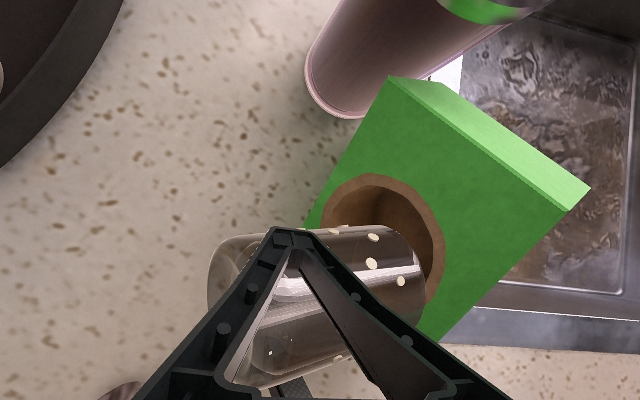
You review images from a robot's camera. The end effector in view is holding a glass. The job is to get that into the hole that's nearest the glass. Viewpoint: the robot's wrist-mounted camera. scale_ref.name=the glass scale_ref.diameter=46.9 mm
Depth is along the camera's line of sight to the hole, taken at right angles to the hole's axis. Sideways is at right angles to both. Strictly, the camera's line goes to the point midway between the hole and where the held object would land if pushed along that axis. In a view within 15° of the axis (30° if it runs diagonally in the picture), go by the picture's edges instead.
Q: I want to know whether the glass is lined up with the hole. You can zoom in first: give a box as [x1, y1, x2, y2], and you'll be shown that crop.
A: [230, 70, 560, 400]
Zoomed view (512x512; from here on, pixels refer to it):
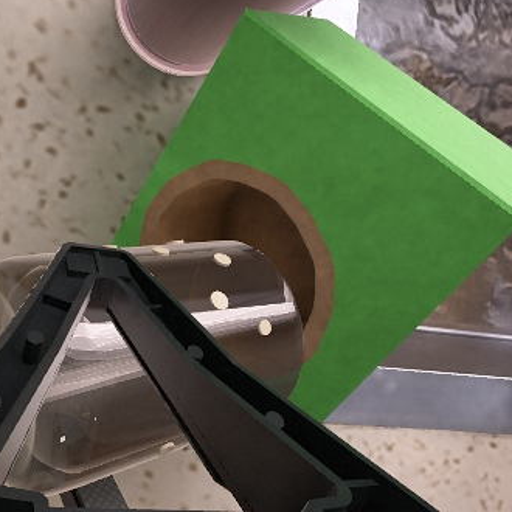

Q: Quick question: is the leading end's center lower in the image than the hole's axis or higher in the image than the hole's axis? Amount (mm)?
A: 13.7 mm lower

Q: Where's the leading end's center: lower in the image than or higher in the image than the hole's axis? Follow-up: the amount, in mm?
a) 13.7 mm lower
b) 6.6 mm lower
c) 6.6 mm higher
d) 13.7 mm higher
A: a

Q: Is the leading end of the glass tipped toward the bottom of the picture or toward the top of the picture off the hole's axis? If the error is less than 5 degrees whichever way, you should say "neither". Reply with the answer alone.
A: Down

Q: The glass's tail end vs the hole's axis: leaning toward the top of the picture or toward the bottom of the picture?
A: Up

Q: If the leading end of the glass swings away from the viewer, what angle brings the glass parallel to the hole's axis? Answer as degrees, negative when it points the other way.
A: +13

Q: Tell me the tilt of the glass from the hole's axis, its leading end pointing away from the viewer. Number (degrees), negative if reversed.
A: -13

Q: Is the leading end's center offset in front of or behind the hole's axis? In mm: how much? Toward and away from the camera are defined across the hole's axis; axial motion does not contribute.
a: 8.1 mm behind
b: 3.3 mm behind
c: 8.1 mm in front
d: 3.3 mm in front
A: d

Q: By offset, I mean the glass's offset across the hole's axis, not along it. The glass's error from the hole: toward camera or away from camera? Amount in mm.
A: Toward camera, 3.3 mm.
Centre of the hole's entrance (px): (226, 272)
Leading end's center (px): (240, 326)
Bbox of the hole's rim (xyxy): [152, 178, 315, 364]
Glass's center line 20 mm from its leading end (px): (175, 340)
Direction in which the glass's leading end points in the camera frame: [0.83, -0.06, 0.55]
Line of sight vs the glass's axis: 50 degrees
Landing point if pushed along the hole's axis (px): (261, 314)
